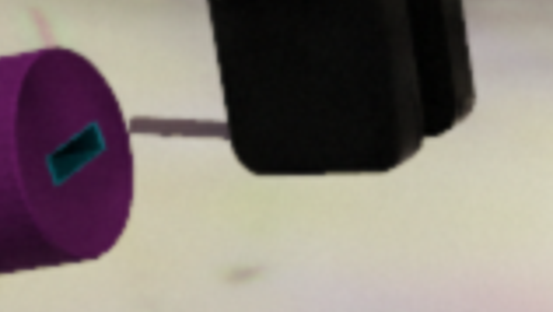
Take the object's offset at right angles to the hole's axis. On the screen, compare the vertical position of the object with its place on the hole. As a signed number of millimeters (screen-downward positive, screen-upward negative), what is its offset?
-1 mm

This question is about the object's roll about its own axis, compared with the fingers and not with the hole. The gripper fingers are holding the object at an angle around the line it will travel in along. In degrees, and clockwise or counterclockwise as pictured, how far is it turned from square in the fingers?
19 degrees, clockwise

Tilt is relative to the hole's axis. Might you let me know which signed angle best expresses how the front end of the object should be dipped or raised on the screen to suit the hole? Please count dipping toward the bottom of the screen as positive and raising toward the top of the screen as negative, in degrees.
+11°

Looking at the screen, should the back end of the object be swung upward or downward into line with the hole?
upward

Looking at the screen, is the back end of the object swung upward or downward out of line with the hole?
downward

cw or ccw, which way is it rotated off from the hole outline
cw

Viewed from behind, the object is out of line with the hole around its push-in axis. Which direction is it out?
Clockwise

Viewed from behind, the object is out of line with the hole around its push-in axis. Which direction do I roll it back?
Counterclockwise

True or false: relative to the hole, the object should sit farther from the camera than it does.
False

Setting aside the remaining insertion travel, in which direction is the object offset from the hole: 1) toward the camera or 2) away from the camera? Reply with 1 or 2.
2
